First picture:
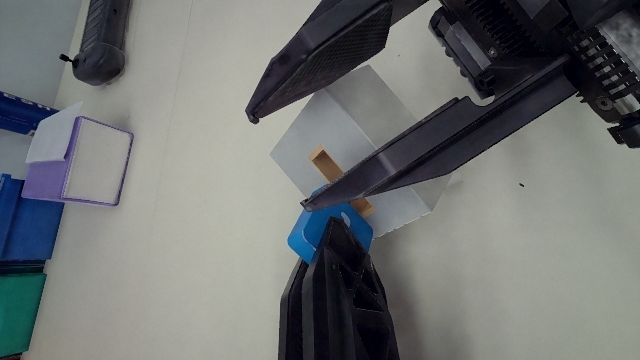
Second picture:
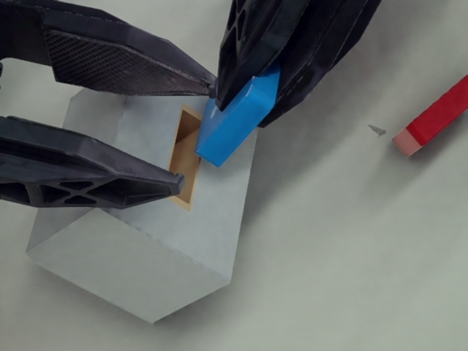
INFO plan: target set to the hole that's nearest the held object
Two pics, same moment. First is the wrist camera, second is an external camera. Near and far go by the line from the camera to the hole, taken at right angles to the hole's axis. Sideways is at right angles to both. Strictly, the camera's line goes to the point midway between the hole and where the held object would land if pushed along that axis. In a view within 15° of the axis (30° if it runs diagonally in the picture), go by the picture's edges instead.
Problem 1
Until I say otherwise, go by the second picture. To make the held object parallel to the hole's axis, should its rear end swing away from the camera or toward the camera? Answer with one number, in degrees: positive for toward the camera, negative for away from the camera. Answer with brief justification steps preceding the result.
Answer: If it were straight, the held object would be seen about 47° from end-on
It's seen about 57° from end-on
Its rear end leans 57 - 47 = 10° away from the camera, so its leading end points toward the camera
Answer: 10

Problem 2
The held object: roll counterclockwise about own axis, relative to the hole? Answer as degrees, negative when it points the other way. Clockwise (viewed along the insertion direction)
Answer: -9

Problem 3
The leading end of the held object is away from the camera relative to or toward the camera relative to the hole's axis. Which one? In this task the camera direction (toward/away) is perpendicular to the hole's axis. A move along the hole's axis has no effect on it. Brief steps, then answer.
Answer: The second picture: leading end at (211, 134), hole at (185, 156)
The first picture: leading end at (344, 209), hole at (341, 183)
Let g be the gap along the axis, d the offset away from the second picture's camera, and s the offset downward in the second picture
s ≈ -1.4 mm
In the second picture it looks 10.8 mm out along the axis: 0.72 g + 0.7 d = 10.8
In the first picture it looks 10.0 mm across the axis (down is positive): 0.79 d - 0.61 s = 10.0
Solving: g = 3.7 mm, d = 11.6 mm
Answer: Away

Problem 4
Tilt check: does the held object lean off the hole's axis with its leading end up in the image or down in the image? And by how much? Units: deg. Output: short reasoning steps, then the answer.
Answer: Leading end at (211, 134)
30 mm back along its center line: (264, 74)
If it were straight, that would be at (270, 96)
The difference has a component of 22.0 px up in the image
At about 3.2 px/mm, that's 22.0 / 3.2 = 6.9 mm
Its rear end leans asin(6.9 / 30) = 13° that way, so its leading end points down in the image
Answer: Down, 13°
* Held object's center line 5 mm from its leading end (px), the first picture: (341, 217)
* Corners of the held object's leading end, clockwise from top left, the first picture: (314, 189), (328, 181), (374, 229), (358, 235)
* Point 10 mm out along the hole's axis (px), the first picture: (329, 194)
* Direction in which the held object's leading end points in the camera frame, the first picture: [0.32, -0.59, 0.74]
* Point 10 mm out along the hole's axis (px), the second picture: (204, 143)
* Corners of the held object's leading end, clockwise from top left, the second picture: (206, 100), (228, 114), (216, 170), (192, 155)
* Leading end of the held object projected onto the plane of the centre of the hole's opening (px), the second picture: (203, 139)
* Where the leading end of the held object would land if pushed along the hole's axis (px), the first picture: (348, 205)
